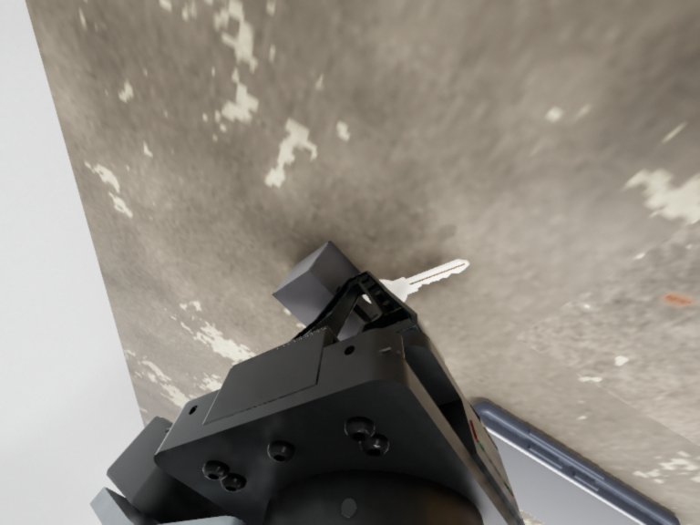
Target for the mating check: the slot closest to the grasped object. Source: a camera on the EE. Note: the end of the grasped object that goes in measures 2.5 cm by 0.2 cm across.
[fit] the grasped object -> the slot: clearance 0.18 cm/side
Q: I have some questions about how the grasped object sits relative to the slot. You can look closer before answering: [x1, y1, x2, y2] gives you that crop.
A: [290, 150, 530, 390]
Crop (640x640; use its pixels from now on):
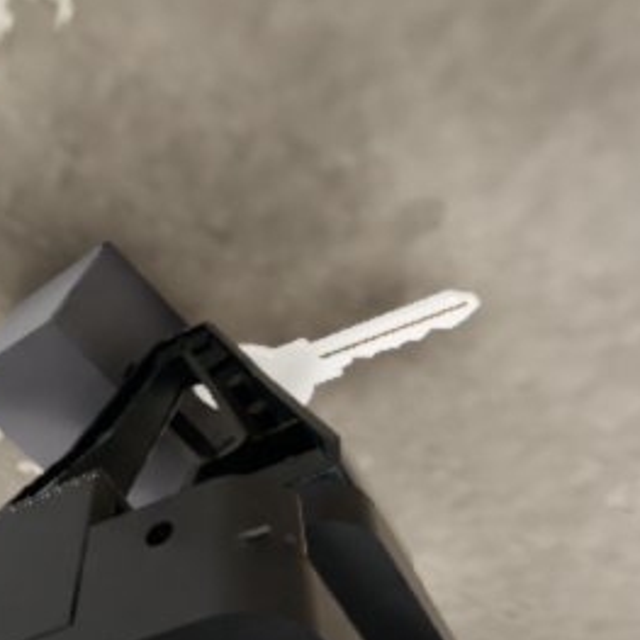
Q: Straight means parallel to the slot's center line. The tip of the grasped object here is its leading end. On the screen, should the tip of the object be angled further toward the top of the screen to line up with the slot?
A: No
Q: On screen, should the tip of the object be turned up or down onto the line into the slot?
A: down
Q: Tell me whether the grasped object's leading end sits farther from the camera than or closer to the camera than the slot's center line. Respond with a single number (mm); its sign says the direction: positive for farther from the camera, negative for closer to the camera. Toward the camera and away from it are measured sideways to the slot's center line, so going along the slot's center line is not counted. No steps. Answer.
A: 7.0
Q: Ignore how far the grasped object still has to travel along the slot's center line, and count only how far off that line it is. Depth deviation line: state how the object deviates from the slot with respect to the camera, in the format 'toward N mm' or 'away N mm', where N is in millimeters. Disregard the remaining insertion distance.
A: away 7.0 mm
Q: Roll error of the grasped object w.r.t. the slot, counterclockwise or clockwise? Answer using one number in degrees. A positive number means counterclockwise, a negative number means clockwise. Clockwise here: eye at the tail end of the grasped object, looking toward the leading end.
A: 17
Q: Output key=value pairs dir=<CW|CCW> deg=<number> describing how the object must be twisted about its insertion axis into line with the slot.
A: dir=CW deg=17
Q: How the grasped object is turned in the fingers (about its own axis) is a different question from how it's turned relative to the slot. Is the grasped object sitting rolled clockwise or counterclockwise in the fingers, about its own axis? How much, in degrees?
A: 15 degrees counterclockwise
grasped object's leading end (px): (206, 400)
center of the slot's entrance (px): (171, 415)
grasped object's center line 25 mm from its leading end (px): (299, 364)
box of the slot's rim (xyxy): [121, 360, 218, 469]
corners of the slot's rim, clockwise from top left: (131, 360), (218, 451), (211, 469), (121, 377)
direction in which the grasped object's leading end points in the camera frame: [-0.69, 0.36, 0.63]
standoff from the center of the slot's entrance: 4.7 mm
